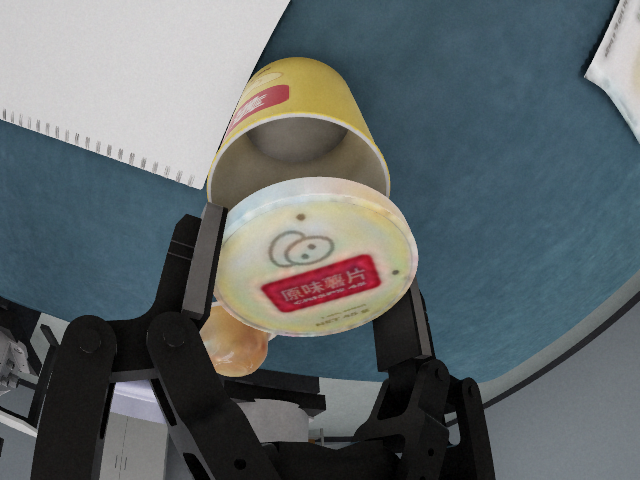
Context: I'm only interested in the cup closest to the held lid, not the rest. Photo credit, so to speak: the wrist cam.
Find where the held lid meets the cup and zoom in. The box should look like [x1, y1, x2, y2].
[160, 0, 520, 360]
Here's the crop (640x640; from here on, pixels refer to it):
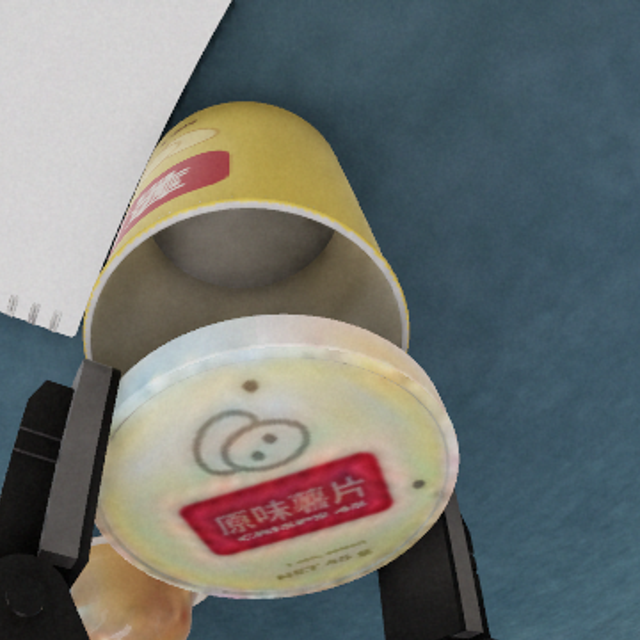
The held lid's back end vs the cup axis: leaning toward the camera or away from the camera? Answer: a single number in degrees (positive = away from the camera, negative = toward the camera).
-1
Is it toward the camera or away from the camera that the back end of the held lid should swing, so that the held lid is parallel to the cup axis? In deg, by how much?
Away, 1°
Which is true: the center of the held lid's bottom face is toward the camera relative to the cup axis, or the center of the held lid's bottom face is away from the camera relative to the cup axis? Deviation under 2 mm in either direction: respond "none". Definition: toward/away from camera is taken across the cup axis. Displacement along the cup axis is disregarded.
Away
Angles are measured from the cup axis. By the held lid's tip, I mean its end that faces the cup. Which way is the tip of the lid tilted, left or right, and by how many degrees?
Left, 2 degrees
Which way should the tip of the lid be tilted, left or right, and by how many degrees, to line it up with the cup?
Right, 2 degrees
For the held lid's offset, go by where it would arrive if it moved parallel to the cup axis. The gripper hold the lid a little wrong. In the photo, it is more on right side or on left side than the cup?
Right side
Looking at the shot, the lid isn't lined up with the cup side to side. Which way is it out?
Right
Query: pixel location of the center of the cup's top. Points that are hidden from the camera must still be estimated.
(246, 354)
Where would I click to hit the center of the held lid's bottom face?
(271, 468)
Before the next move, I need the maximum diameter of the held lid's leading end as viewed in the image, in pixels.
356 px
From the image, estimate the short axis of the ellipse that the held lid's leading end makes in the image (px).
252 px
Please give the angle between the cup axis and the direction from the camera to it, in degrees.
37°
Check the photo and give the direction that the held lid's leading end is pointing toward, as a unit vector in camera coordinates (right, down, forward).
[-0.10, -0.68, 0.73]
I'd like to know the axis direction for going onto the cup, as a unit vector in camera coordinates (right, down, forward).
[-0.07, -0.69, 0.72]
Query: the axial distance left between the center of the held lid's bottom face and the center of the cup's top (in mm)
18.1 mm
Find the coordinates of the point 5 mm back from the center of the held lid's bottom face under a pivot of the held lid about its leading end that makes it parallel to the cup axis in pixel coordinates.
(273, 487)
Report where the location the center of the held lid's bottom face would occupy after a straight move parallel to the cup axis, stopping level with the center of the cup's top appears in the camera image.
(267, 406)
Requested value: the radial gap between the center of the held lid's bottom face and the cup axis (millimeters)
15.0 mm
